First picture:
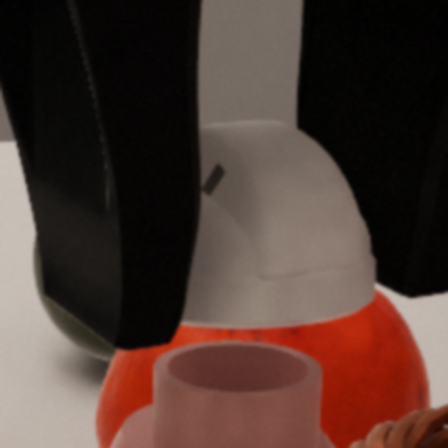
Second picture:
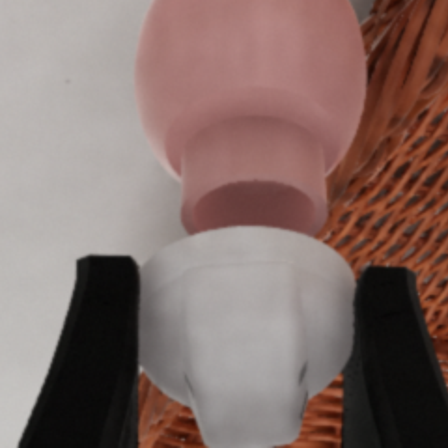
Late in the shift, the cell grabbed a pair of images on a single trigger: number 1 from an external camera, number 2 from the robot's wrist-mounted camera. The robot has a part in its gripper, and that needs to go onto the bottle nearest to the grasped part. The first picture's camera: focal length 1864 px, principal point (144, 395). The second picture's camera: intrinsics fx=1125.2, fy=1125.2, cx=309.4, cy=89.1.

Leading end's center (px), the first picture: (244, 301)
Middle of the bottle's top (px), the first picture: (237, 367)
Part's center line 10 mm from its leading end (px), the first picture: (244, 211)
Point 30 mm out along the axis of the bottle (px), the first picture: (245, 104)
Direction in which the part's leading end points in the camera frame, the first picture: [0.02, 0.96, 0.26]
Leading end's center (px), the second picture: (243, 291)
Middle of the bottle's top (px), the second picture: (254, 216)
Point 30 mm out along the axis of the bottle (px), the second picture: (258, 441)
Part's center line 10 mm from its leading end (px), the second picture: (246, 360)
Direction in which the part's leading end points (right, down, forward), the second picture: [-0.07, -0.70, 0.71]
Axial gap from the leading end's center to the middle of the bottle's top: 9 mm
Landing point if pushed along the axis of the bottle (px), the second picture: (242, 230)
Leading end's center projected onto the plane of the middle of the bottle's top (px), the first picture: (242, 378)
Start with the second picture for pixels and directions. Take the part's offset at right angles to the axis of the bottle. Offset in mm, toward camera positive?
-3 mm
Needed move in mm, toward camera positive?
3 mm
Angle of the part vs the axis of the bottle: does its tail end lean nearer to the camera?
Yes
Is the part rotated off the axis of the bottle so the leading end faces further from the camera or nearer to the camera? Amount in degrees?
5° further
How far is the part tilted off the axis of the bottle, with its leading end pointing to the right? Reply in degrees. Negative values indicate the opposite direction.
-1
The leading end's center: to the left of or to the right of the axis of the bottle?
Left
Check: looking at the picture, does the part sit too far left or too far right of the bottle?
Too far left
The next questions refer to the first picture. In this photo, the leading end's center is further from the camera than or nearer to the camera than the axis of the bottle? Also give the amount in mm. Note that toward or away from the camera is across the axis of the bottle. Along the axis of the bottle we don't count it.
4 mm nearer
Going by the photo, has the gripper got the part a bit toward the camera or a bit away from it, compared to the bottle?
A bit toward the camera, 4 mm.
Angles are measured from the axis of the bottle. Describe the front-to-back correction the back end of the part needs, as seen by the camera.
Leaning toward the camera
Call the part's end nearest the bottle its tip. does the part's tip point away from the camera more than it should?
no
